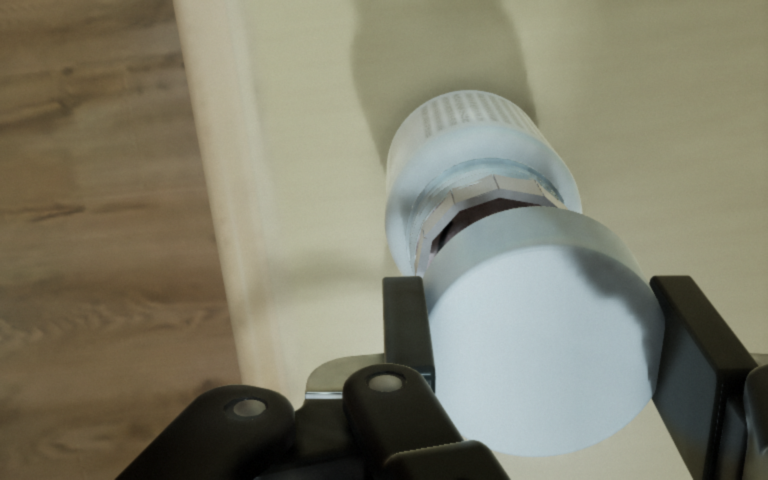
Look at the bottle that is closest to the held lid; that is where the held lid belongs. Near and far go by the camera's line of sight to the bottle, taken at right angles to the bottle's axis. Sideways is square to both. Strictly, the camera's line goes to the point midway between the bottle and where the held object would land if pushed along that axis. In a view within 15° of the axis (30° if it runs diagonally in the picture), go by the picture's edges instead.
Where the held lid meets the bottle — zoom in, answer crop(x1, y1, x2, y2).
crop(320, 80, 690, 450)
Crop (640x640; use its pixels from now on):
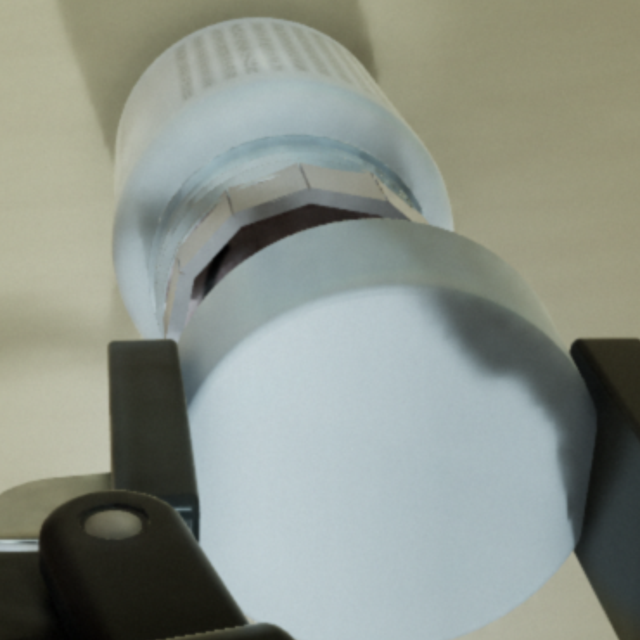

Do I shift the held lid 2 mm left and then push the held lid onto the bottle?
Not yet. Tilt the held lid's rear end 2.4 degrees right and 5.9 degrees towards the camera, pivoting on its leading end. Then make that move, and push it straight on.
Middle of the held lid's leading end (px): (363, 400)
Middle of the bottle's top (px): (317, 332)
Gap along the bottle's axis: 25 mm
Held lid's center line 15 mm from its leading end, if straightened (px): (385, 457)
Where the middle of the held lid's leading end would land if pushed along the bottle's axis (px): (334, 322)
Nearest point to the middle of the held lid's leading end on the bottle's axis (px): (344, 412)
